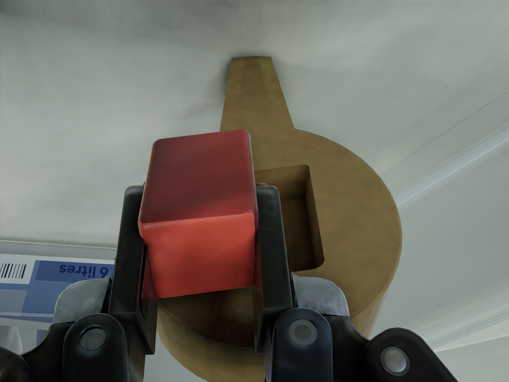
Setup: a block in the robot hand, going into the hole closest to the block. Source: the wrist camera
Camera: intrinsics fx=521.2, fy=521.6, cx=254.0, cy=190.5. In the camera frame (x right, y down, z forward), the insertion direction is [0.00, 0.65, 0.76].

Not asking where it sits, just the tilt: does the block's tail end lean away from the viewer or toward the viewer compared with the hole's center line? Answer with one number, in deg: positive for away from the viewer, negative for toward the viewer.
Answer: 11.0
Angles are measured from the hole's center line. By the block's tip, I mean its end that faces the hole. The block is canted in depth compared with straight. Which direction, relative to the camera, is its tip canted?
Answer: Toward the camera
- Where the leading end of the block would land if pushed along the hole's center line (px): [209, 257]
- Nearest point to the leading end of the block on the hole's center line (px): [264, 206]
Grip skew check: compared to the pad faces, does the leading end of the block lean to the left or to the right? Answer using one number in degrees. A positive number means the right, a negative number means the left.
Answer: 2.7
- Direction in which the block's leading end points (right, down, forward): [0.02, 0.78, 0.63]
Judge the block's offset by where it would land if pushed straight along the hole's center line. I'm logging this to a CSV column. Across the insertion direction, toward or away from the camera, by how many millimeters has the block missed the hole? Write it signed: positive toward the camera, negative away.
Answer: 14
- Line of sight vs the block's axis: 45.4°
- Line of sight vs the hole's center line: 37.4°
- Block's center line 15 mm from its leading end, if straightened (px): [203, 215]
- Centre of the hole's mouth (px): [264, 217]
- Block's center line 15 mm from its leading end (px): [203, 207]
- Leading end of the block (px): [207, 247]
